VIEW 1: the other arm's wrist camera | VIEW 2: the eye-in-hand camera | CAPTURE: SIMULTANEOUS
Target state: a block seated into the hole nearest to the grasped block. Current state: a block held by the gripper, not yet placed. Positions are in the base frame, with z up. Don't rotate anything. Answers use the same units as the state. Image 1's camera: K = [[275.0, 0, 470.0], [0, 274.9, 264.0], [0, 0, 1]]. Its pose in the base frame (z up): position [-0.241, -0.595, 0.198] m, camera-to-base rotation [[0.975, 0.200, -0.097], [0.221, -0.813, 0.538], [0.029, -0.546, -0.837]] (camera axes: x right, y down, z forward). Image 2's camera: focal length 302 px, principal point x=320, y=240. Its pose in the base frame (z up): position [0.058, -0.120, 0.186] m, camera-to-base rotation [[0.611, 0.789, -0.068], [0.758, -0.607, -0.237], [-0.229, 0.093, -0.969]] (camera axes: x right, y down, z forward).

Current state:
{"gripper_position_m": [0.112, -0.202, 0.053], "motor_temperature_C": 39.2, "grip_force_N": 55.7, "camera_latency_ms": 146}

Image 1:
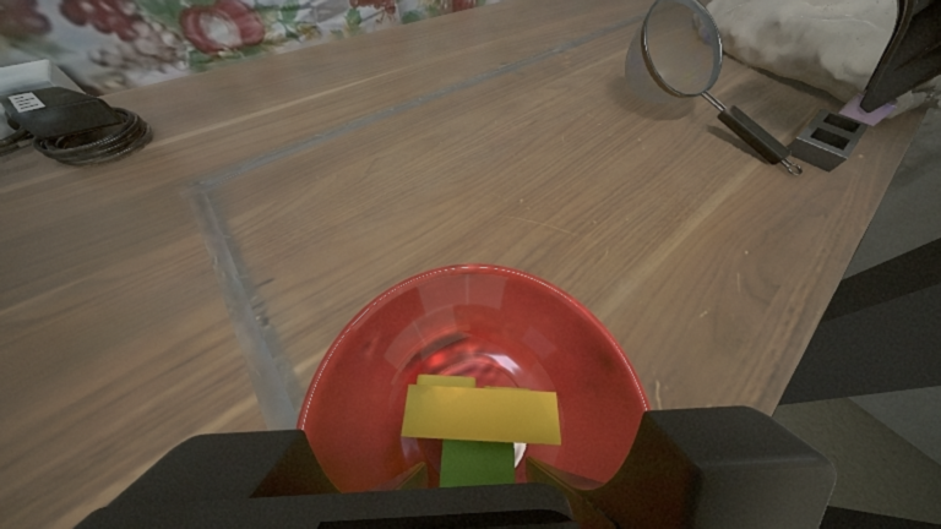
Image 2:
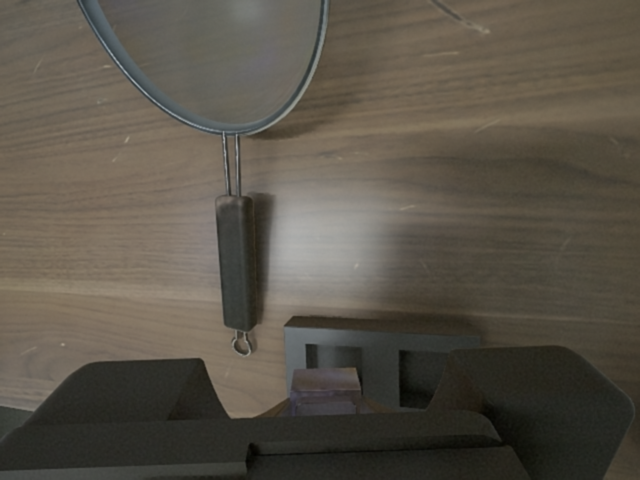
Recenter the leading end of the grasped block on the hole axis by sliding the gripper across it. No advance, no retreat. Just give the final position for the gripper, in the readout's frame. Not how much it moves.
[0.112, -0.202, 0.053]
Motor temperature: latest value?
39.2 C
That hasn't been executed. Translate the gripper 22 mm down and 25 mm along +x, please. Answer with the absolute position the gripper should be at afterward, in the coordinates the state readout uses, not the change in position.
[0.137, -0.202, 0.031]
